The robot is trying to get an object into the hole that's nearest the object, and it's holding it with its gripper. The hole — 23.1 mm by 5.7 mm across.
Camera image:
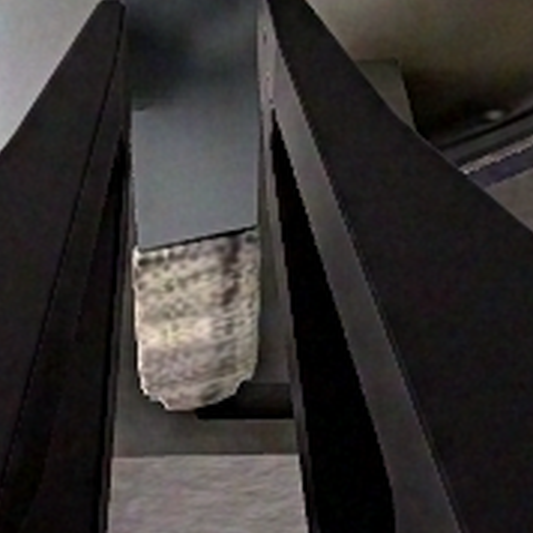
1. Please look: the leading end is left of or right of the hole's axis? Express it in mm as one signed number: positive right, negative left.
-10.2
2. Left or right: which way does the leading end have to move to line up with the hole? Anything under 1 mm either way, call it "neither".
Right
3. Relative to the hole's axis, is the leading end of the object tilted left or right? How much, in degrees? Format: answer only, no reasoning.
Left, 1 deg
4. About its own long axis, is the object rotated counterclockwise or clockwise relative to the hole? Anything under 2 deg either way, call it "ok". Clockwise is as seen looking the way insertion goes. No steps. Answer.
Counterclockwise
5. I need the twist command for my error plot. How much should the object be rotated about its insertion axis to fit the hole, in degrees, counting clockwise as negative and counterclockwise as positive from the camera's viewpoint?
-12°
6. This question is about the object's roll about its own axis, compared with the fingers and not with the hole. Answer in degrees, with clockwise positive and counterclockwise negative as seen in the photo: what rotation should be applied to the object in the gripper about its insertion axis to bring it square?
+12°
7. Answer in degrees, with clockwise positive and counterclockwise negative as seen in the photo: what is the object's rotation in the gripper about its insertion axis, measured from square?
-12°
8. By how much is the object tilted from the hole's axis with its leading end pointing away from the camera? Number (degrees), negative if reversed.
-1
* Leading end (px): (200, 400)
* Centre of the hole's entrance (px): (261, 400)
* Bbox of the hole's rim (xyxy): [192, 381, 331, 420]
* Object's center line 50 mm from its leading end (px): (196, 208)
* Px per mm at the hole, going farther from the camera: 6.5
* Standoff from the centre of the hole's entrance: 0.5 mm
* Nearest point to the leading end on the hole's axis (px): (261, 399)
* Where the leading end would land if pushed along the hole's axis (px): (200, 402)
